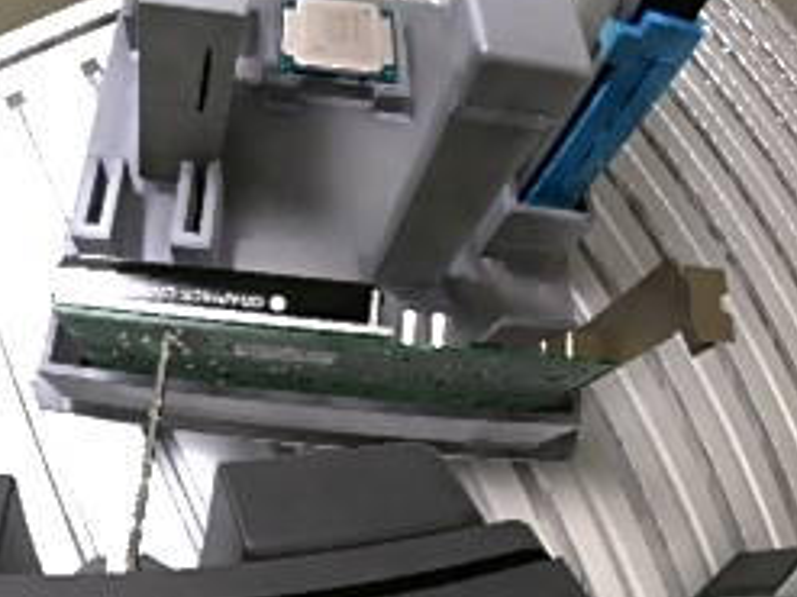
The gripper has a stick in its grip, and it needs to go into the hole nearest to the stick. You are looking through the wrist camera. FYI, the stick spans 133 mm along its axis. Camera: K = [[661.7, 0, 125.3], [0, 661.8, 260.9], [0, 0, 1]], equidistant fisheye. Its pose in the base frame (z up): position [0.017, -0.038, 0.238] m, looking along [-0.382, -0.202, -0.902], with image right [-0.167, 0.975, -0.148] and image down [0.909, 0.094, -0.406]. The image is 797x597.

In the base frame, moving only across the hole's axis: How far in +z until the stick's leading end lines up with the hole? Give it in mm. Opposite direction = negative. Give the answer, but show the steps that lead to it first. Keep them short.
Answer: Move right ≈ -0.5 mm, along [0.00, 0.99, -0.13]
Move away from the camera ≈ -7.9 mm, along [0.00, -0.13, -0.99]
z: -0.5 × -0.13 + -7.9 × -0.99 = 7.9 mm
Final answer: +7.9
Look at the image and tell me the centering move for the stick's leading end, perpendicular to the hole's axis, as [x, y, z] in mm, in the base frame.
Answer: [0.0, 0.6, 7.9]
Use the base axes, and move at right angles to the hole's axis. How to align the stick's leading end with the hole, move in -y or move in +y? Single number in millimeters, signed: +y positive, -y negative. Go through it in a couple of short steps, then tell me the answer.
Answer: Move right ≈ -0.5 mm, along [0.00, 0.99, -0.13]
Move away from the camera ≈ -7.9 mm, along [0.00, -0.13, -0.99]
y: -0.5 × 0.99 + -7.9 × -0.13 = 0.5 mm
Final answer: +0.5
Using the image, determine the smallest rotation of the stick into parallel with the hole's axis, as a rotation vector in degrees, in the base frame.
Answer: [0, 5, -1]
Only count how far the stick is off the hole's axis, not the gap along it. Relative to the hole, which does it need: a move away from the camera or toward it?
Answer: toward
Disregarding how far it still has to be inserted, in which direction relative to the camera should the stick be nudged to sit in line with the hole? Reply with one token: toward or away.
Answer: toward
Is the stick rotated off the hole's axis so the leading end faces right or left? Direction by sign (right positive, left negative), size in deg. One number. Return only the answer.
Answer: 0
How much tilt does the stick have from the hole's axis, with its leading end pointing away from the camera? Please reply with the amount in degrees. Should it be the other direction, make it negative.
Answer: +5
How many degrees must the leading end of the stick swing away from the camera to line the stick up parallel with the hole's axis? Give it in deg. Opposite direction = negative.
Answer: -5
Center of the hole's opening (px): (203, 82)
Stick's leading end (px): (165, 353)
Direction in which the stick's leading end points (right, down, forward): [0.17, -0.87, 0.46]
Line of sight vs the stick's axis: 70°
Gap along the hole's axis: 86.2 mm
